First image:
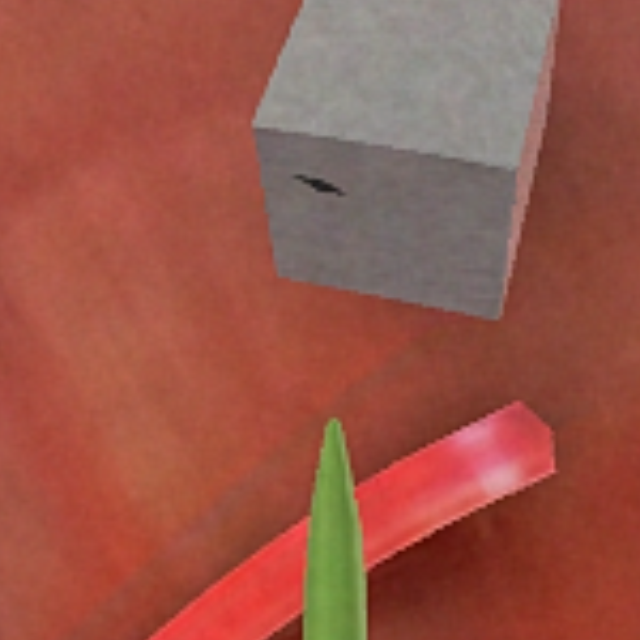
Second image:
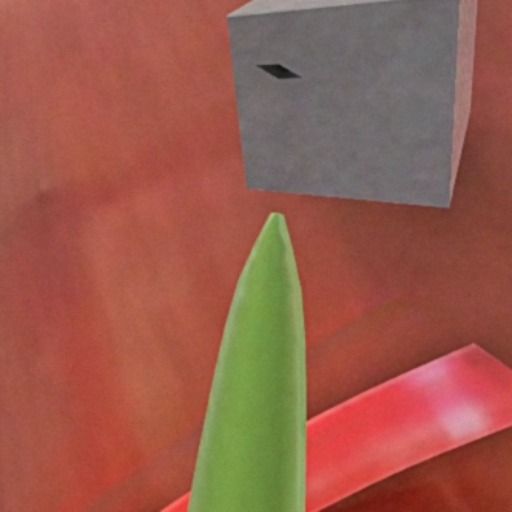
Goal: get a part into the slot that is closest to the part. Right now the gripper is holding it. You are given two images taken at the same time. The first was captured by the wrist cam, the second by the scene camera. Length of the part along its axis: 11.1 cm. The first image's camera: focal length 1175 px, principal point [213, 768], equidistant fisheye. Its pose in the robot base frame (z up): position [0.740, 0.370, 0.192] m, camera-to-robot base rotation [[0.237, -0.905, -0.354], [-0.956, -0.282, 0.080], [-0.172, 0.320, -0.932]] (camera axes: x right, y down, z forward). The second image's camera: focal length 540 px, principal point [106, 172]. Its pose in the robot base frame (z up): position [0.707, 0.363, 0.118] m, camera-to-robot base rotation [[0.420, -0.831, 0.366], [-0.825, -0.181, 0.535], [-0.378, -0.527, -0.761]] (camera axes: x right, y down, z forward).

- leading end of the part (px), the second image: [277, 212]
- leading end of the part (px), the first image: [333, 419]
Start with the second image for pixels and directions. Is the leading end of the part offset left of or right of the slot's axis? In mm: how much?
right, 10 mm
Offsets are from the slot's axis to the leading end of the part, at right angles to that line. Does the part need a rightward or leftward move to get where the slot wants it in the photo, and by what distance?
Leftward, 10 mm
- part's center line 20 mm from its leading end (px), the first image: [335, 590]
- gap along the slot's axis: 26 mm
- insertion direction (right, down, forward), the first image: [0.29, -0.94, 0.18]
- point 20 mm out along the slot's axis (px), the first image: [272, 321]
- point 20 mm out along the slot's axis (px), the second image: [223, 122]
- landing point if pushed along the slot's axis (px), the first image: [388, 240]
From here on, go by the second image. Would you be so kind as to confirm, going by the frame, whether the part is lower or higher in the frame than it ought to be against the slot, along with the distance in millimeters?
Lower, 6 mm
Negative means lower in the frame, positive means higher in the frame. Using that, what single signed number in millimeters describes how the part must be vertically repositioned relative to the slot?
+6 mm
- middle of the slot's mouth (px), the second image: [278, 71]
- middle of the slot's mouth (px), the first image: [320, 185]
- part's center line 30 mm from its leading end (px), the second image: [251, 458]
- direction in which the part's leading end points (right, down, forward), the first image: [0.03, -0.98, 0.20]
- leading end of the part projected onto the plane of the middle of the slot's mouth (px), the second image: [336, 124]
